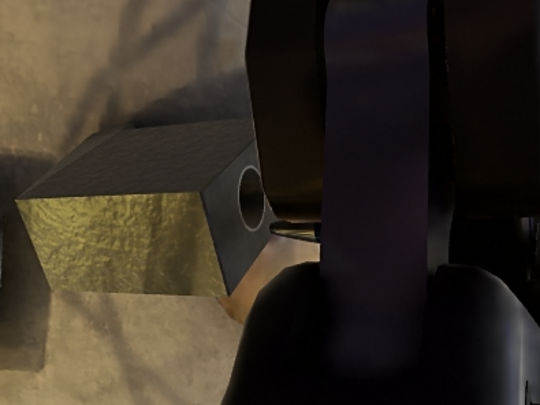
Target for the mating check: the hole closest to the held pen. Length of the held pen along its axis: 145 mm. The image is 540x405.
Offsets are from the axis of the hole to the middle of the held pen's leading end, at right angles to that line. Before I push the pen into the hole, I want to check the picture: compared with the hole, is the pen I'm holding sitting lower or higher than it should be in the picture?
lower
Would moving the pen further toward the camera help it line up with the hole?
Yes
